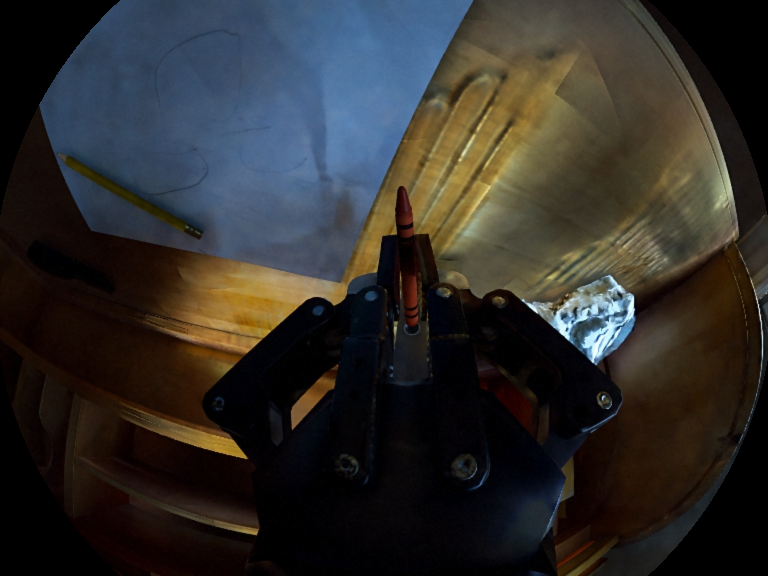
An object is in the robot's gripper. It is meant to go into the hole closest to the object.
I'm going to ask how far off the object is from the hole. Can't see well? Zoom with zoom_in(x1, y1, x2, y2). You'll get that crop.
zoom_in(360, 260, 460, 360)
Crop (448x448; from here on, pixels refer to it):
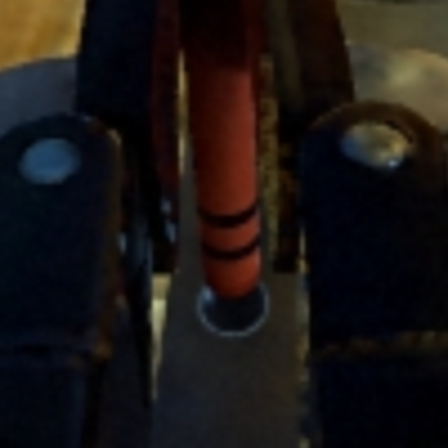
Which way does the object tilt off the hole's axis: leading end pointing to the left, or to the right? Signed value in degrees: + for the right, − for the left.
-2
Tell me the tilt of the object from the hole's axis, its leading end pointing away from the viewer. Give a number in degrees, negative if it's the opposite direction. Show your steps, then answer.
Leading end at [231, 278]
30 mm back along its center line: [221, 115]
If it were straight, that would be at [217, 168]
The difference has a component of 57.1 px away from the viewer
At about 7.19 px/mm, that's 57.1 / 7.19 = 7.9 mm
Its back end leans asin(7.9 / 30) = 15° that way, so its leading end points toward the viewer
Final answer: -15
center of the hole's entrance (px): [233, 303]
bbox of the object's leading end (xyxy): [204, 258, 258, 299]
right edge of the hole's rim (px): [265, 299]
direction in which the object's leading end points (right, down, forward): [0.11, 0.74, 0.66]
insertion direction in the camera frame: [0.14, 0.53, 0.83]
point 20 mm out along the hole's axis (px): [225, 241]
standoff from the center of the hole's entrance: 9.1 mm
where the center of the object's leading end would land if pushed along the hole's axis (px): [234, 305]
